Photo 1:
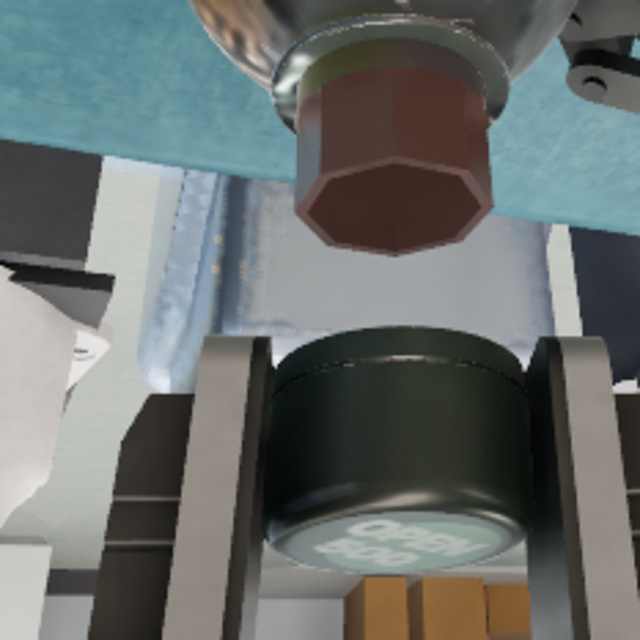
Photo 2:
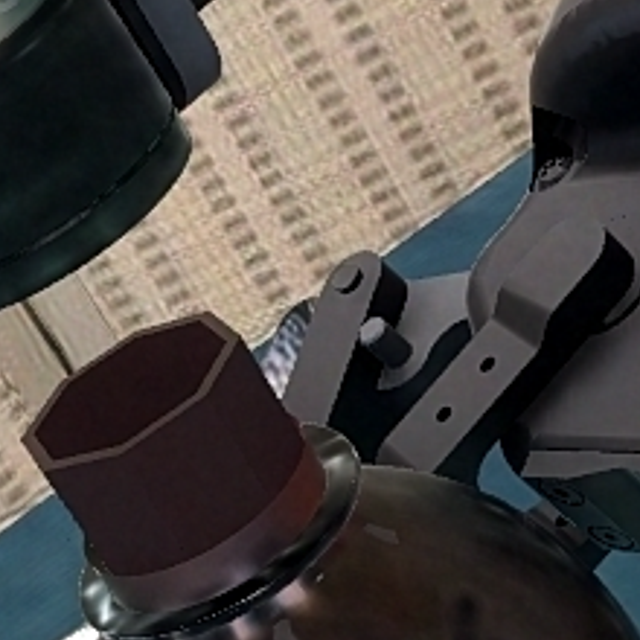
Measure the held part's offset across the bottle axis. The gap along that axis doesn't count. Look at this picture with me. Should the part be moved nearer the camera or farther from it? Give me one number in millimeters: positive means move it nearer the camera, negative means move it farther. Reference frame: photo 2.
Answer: -4.6 mm
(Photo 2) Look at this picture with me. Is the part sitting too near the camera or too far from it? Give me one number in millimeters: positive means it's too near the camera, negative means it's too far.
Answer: +4.6 mm
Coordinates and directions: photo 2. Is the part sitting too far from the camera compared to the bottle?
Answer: No
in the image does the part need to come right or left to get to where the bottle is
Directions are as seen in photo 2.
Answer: left
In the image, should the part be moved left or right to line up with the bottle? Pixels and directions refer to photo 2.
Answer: Left
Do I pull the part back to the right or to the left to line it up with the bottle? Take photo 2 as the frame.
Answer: left
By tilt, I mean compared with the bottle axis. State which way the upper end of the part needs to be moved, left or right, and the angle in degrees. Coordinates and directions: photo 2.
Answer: Right, 2 degrees
